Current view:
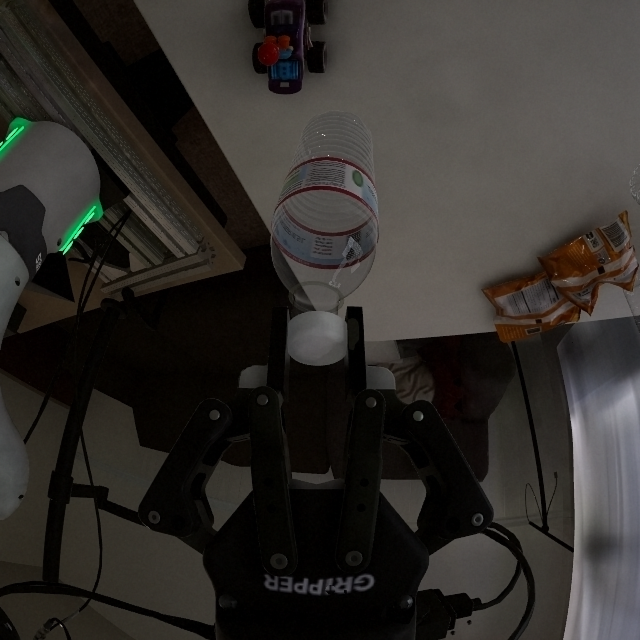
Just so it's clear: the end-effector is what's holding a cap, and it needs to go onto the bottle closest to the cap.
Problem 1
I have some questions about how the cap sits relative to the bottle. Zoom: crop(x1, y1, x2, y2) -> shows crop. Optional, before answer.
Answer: crop(260, 250, 360, 350)
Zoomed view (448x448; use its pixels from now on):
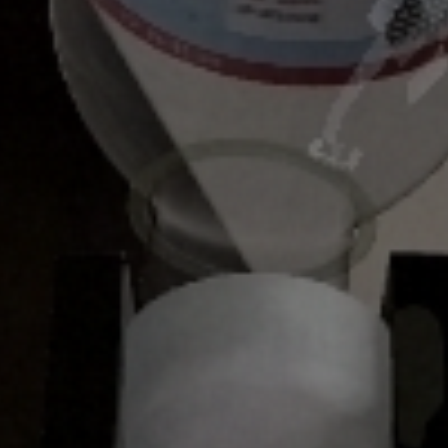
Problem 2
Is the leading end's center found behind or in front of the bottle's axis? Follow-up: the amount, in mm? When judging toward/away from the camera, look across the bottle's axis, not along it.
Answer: in front, 3.0 mm
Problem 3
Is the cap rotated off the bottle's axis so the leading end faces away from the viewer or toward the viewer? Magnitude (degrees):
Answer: away, 7°
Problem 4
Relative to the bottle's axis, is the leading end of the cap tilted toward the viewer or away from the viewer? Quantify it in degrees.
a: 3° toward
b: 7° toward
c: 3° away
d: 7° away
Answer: d
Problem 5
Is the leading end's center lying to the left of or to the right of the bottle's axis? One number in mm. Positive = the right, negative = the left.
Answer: 2.5
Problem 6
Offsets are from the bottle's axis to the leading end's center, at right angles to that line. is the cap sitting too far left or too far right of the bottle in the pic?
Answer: too far right
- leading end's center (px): [258, 358]
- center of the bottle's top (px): [241, 298]
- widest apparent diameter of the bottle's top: 209 px
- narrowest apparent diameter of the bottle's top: 111 px
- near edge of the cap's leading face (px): [268, 269]
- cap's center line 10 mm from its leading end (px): [256, 440]
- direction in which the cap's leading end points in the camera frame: [0.01, -0.79, 0.61]
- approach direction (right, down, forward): [0.10, -0.85, 0.52]
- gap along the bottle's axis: 8.8 mm
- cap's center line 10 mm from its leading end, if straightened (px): [248, 445]
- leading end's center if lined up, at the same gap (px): [232, 369]
